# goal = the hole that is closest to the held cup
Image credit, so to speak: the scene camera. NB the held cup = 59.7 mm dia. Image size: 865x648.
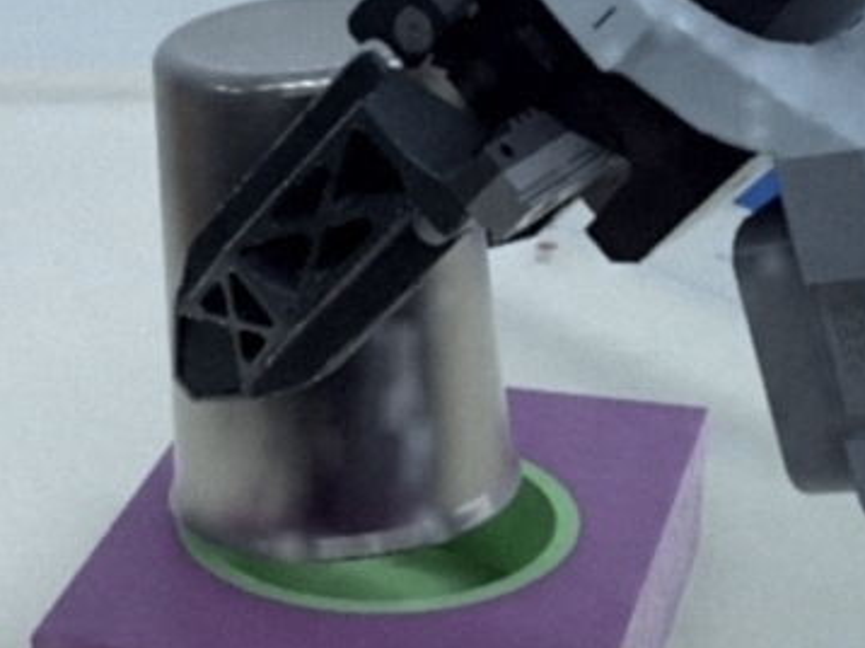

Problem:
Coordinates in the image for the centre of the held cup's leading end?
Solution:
(345, 482)
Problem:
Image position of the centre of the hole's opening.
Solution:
(377, 516)
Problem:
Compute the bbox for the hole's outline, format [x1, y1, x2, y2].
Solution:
[198, 439, 556, 601]
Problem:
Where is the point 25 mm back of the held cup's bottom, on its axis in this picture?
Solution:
(332, 346)
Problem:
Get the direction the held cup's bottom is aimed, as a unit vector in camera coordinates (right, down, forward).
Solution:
[0.11, 0.89, 0.45]
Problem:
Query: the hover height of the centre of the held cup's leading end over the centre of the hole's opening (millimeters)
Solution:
5.9
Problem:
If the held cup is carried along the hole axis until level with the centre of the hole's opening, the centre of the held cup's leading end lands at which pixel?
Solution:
(344, 514)
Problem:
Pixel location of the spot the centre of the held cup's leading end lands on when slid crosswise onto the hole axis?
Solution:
(377, 484)
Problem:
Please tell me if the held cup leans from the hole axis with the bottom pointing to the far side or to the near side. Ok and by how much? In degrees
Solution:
1 degree to the near side
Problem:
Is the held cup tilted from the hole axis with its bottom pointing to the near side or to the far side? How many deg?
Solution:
1 degree to the near side
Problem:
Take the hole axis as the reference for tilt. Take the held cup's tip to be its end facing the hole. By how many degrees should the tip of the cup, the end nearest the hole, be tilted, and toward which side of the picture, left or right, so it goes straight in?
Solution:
5° to the left
